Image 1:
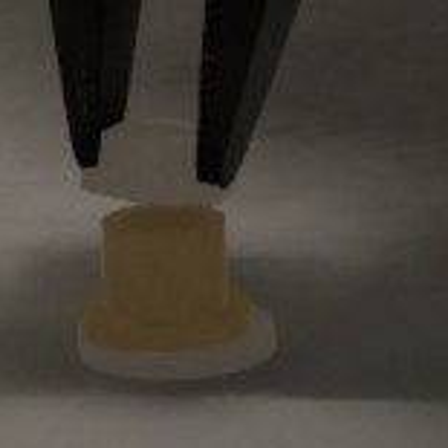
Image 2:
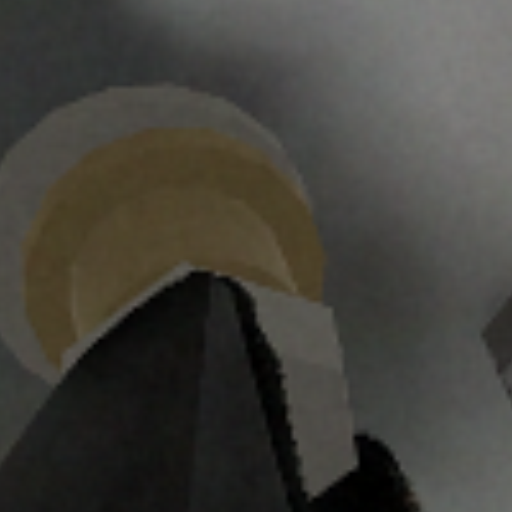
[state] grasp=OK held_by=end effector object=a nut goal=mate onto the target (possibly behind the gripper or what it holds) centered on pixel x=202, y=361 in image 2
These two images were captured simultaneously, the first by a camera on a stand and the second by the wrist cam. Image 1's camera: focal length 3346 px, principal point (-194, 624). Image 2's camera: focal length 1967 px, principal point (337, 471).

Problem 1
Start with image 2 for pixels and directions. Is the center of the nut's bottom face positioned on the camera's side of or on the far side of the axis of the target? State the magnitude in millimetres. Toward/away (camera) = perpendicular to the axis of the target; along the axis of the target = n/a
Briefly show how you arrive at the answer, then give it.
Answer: Image 2: leading end at (212, 395), target at (202, 361)
Image 1: leading end at (158, 191), target at (163, 218)
Let g be the gap along the axis, d the offset away from image 2's camera, and s the offset to the right in image 2
s ≈ -0.1 mm
In image 2 it looks 1.5 mm out along the axis: 0.53 g + 0.85 d = 1.5
In image 1 it looks 2.2 mm out along the axis: 0.96 g + 0.17 d - 0.2 s = 2.2
Solving: g = 2.2 mm, d = 0.4 mm
Answer: 0.4 mm to the far side

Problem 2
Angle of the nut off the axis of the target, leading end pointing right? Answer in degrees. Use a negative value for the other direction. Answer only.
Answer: 8
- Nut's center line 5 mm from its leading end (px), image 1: (163, 129)
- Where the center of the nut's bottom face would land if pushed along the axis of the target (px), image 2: (203, 369)
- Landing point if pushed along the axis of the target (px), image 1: (159, 217)
